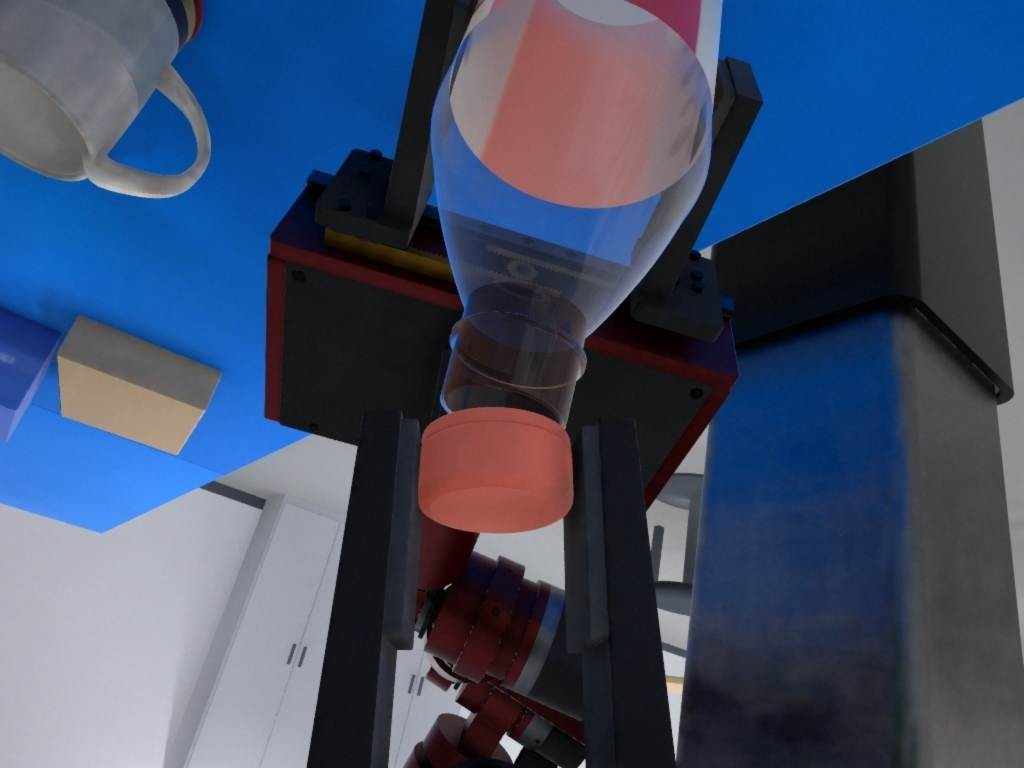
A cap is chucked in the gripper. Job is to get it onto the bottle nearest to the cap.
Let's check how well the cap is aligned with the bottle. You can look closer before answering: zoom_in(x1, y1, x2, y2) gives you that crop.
zoom_in(380, 320, 630, 570)
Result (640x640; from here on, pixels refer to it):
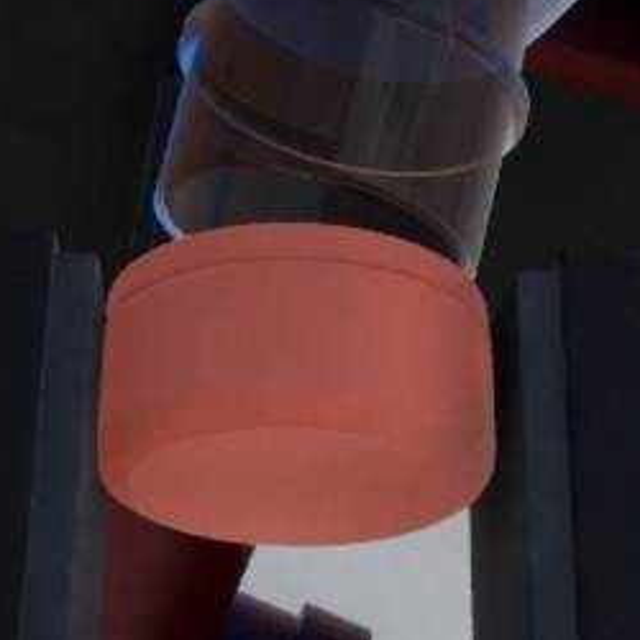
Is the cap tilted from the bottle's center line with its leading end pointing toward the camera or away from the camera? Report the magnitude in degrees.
6° away
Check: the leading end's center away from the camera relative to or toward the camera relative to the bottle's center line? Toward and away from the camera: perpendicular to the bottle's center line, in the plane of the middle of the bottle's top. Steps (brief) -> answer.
Leading end at [297, 308], bottle at [313, 241]
Gap along the axis ≈ 3.8 mm
Pushed straight on, it lands at [308, 264]
Its miss has a component of 23.6 px away from the camera
Scale that way ≈ 4.92 px/mm
Offset = 23.6 / 4.92 = 4.8 mm
=> away
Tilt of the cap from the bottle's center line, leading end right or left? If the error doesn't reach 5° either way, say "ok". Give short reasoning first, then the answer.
Leading end at [297, 308]
10 mm back along its center line: [294, 428]
If it were straight, that would be at [268, 429]
The difference has a component of 25.3 px right
At about 13.26 px/mm, that's 25.3 / 13.26 = 1.9 mm
Its rear end leans asin(1.9 / 10) = 11° that way, so its leading end points left
=> left
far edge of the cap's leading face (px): [282, 384]
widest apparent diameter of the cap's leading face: 379 px
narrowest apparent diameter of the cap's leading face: 168 px
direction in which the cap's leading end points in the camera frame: [0.01, -0.86, 0.51]
